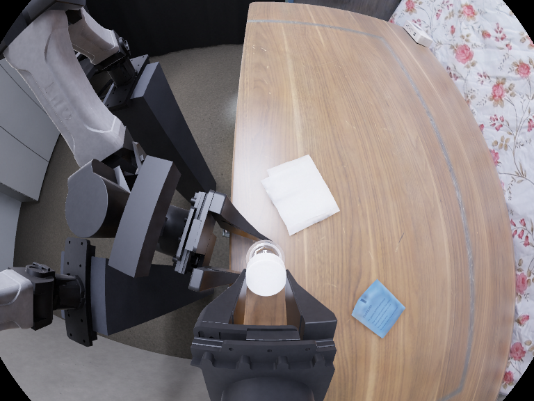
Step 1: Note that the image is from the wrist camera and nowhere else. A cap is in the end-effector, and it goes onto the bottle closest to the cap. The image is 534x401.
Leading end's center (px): (265, 270)
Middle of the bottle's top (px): (265, 258)
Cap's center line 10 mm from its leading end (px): (265, 275)
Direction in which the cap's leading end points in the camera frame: [-0.01, -0.11, 0.99]

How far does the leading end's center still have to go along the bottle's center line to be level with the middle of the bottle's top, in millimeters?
Hard to tell when looking along the axis: probably 18 to 42 mm. A look from the side would settle it.
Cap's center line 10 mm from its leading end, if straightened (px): (265, 270)
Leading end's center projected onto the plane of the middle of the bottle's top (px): (265, 270)
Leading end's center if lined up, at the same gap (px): (265, 257)

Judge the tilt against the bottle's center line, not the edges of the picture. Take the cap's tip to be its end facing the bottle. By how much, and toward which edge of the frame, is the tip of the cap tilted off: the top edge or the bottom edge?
24° toward the top edge

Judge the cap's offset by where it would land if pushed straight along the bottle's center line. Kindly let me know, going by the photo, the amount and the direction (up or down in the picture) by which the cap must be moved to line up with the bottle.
Up, 13 mm
